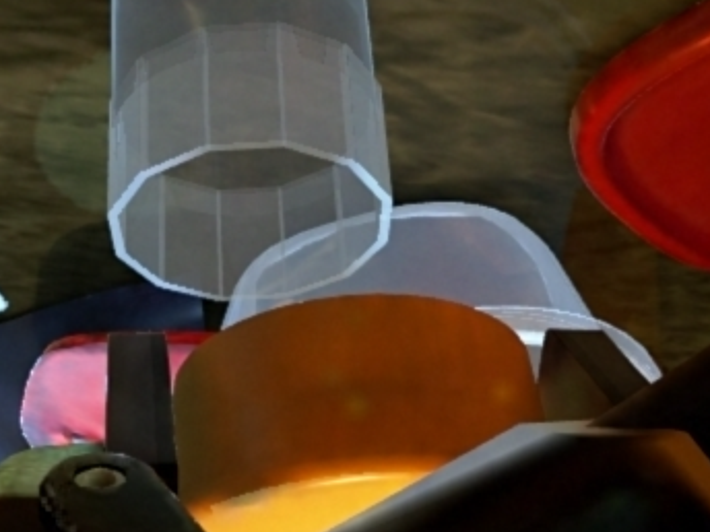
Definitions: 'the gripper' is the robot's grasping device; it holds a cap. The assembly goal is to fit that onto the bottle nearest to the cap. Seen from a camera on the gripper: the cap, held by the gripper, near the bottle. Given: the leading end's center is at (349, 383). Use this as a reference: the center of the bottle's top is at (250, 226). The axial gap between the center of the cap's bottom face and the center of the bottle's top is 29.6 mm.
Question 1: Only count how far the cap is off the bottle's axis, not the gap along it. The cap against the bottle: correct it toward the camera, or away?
away

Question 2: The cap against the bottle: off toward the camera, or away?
toward the camera

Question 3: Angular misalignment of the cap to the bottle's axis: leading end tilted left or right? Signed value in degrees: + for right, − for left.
-1

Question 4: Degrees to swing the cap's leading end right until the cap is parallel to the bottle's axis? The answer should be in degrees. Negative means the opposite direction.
1
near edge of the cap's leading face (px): (350, 292)
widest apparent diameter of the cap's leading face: 357 px
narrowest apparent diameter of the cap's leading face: 160 px
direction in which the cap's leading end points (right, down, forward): [-0.03, -0.89, 0.45]
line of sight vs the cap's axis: 63°
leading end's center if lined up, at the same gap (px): (258, 412)
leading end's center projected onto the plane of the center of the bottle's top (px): (334, 192)
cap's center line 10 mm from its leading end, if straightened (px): (354, 454)
